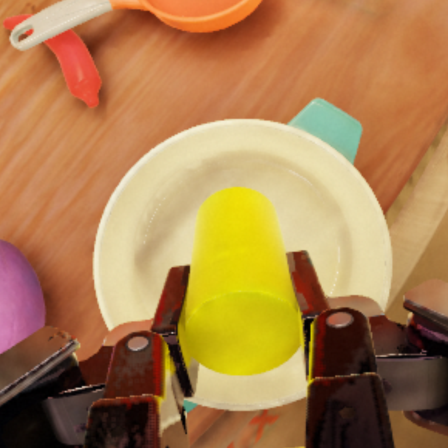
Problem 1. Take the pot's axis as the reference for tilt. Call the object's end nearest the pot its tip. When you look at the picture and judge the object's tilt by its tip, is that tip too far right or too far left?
The tip is too far left.
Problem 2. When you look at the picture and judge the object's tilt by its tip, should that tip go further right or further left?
The tip should go further right.
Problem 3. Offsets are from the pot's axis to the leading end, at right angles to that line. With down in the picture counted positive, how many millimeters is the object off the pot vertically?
-18.4 mm
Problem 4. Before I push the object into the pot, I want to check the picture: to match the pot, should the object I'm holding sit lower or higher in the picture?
lower
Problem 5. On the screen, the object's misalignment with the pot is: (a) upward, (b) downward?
(a) upward
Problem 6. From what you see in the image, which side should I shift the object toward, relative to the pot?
The right
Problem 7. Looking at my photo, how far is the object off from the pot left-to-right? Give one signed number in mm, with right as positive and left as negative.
-2.4 mm
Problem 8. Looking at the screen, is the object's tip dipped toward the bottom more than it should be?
No
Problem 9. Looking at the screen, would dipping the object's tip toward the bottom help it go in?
Yes
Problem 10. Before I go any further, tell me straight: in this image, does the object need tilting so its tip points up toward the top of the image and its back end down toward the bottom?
No
